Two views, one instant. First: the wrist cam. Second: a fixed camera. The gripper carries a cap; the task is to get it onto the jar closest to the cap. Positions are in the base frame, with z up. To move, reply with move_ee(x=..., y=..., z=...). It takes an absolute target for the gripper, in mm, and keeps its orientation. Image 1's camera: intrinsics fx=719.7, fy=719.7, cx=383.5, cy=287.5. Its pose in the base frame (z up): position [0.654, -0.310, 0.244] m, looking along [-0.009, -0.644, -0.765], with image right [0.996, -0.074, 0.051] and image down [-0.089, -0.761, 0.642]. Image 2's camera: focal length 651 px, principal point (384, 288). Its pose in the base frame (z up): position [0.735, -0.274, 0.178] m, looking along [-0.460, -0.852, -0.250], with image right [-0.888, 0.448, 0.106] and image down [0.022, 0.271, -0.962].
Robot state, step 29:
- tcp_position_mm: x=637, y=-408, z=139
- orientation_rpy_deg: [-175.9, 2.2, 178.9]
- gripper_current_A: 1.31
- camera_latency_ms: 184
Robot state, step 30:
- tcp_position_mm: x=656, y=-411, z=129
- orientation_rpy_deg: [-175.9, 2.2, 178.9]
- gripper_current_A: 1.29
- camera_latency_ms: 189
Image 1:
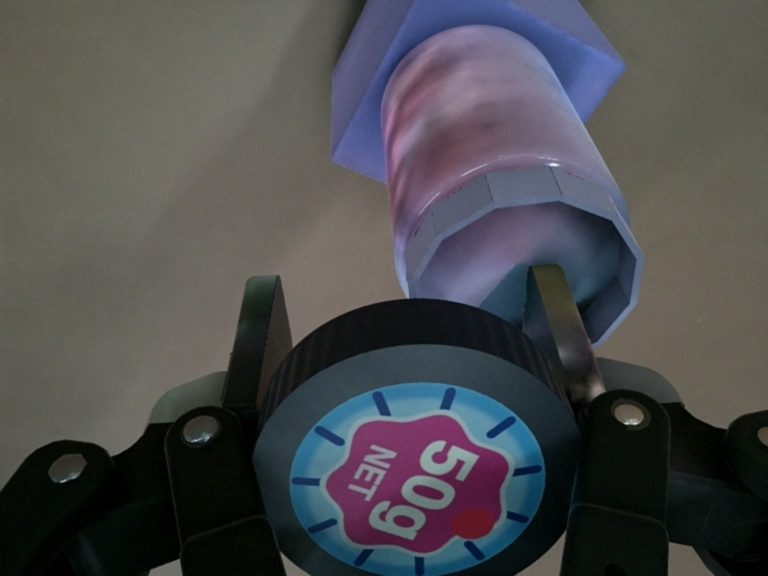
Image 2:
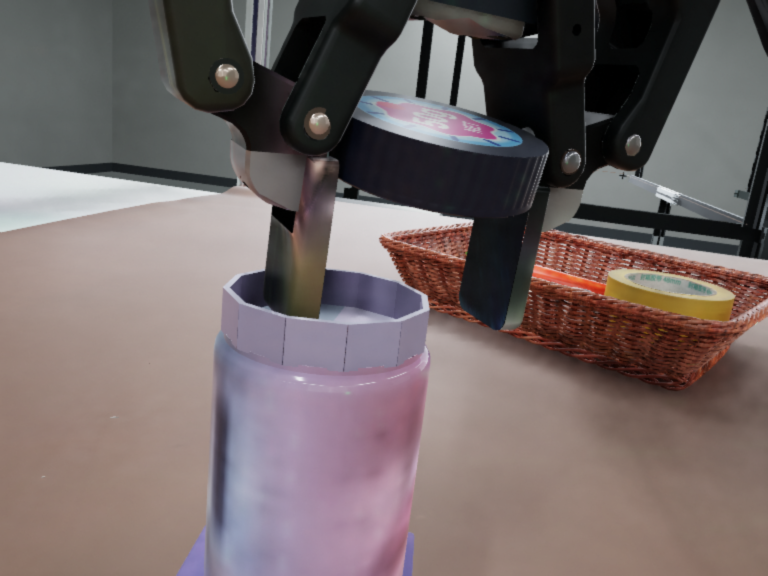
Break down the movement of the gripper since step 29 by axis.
x=19, y=-3, z=-10
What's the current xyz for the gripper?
x=656, y=-411, z=129
